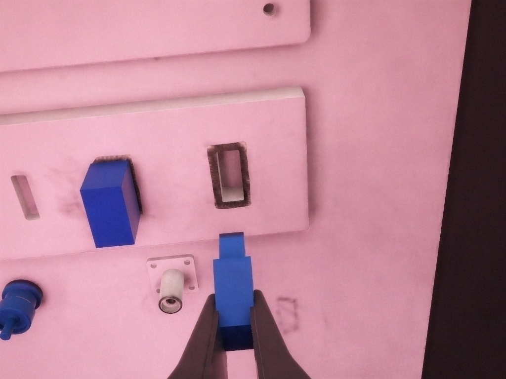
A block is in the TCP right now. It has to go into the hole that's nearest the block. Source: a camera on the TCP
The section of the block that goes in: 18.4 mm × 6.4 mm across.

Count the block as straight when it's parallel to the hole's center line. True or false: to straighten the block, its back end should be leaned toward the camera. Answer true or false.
true
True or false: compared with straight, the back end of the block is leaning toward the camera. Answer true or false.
false
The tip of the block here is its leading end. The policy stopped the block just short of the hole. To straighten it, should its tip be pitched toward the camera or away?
Its tip should be pitched away from the camera.
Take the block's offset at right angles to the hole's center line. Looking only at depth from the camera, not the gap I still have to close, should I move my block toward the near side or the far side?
Toward the near side.
